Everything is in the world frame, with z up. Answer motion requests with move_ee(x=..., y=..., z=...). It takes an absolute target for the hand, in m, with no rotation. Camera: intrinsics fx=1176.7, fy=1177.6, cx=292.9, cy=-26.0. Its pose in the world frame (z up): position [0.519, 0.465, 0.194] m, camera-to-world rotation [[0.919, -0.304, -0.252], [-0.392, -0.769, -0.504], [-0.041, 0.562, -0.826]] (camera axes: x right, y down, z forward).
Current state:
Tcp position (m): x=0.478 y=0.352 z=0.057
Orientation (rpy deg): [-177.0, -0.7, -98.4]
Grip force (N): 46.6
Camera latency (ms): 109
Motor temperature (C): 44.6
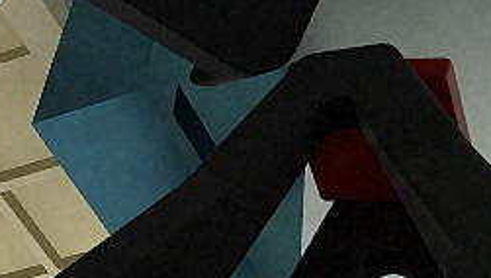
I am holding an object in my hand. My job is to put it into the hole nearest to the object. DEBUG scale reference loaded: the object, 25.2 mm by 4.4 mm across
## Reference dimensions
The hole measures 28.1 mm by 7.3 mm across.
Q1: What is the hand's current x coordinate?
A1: 0.478

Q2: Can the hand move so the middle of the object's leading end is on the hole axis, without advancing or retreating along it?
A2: move_ee(x=0.478, y=0.349, z=0.054)

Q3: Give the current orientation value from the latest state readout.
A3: [-177.0, -0.7, -98.4]
